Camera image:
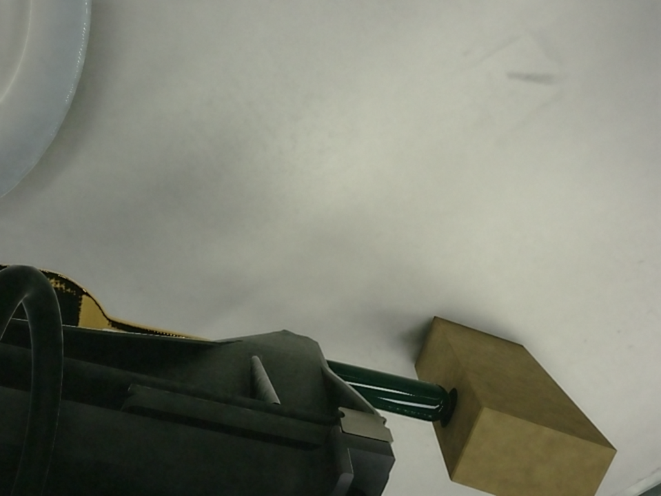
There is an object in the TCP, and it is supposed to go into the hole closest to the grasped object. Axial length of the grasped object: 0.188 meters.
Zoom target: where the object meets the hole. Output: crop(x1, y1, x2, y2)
crop(320, 320, 470, 470)
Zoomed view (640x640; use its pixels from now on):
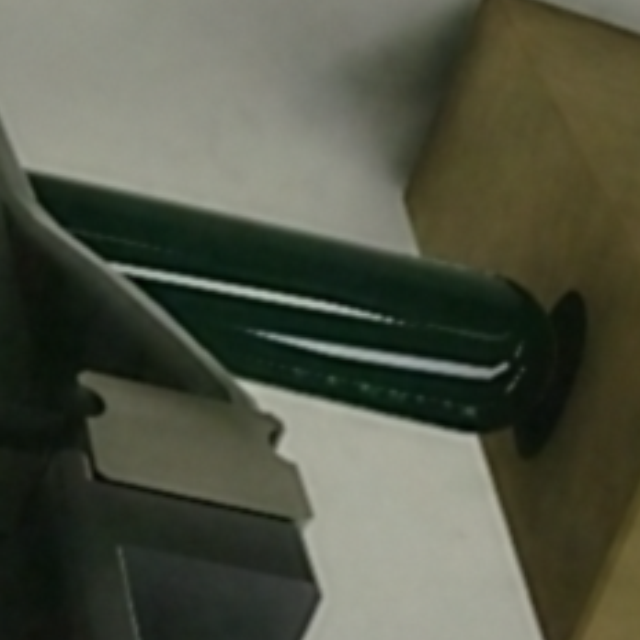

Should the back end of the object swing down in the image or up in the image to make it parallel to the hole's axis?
up

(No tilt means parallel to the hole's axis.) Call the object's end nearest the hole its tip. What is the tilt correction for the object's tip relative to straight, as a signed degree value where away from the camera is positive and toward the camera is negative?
-9°
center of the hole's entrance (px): (549, 374)
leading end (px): (543, 369)
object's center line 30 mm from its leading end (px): (226, 293)
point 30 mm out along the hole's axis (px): (225, 268)
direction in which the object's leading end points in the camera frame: [0.94, 0.28, 0.20]
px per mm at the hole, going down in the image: 11.7

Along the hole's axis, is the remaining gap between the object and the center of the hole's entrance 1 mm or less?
yes
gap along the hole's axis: 1 mm
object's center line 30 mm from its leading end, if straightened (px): (219, 264)
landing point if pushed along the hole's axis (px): (550, 371)
